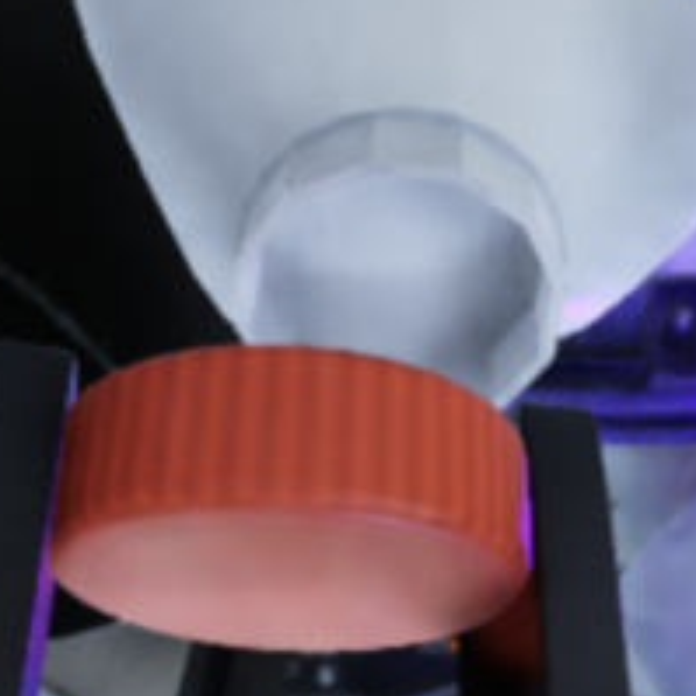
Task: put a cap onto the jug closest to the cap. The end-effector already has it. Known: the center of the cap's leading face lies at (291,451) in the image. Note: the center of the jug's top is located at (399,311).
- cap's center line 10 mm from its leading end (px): (284,559)
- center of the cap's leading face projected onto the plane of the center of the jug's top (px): (318,303)

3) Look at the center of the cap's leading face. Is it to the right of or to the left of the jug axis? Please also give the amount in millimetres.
8 mm left

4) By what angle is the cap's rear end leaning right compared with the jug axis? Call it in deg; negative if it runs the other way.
4.7

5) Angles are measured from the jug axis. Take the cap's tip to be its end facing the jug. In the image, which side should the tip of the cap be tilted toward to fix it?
Right

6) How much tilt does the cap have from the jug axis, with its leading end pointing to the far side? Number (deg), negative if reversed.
-23.3

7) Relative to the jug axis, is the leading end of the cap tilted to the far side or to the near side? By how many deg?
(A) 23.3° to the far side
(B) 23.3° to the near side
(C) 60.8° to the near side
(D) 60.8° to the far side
B
